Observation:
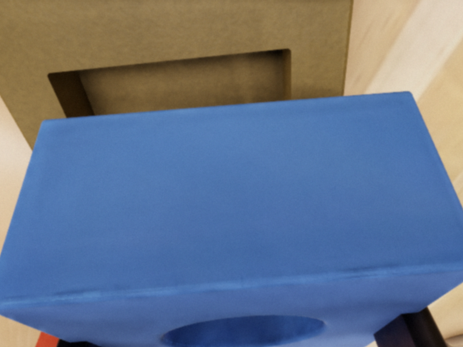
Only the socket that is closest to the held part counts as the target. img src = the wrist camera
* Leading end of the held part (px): x=237, y=197
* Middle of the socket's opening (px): x=190, y=159
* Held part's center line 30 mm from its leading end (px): x=245, y=302
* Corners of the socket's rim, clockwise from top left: x=45, y=73, x=291, y=48, x=291, y=219, x=121, y=236
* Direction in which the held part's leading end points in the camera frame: [-0.08, -0.85, 0.53]
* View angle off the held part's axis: 59°
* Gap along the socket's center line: 34 mm
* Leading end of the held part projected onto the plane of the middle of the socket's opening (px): x=233, y=134

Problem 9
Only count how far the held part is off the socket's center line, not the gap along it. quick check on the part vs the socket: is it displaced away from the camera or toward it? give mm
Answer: toward the camera, 12 mm

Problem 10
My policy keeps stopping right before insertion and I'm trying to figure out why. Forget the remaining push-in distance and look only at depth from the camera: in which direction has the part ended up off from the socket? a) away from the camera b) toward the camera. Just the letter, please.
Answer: b

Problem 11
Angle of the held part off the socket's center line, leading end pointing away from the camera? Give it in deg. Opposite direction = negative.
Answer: -17

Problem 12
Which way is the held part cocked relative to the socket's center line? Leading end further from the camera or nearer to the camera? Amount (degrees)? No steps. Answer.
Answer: Nearer, 17°

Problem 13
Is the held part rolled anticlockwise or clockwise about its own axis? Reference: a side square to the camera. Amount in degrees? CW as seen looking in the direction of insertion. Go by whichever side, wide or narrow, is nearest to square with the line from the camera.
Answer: Anticlockwise, 1°

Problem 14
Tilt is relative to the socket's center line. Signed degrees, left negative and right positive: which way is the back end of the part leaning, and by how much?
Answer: +3°

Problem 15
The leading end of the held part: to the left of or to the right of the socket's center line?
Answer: Right

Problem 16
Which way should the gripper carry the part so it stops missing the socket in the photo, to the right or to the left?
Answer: It should carry it to the left.

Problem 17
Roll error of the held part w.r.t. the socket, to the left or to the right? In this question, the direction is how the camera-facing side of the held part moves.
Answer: Right

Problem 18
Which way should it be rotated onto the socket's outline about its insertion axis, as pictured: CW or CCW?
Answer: CCW
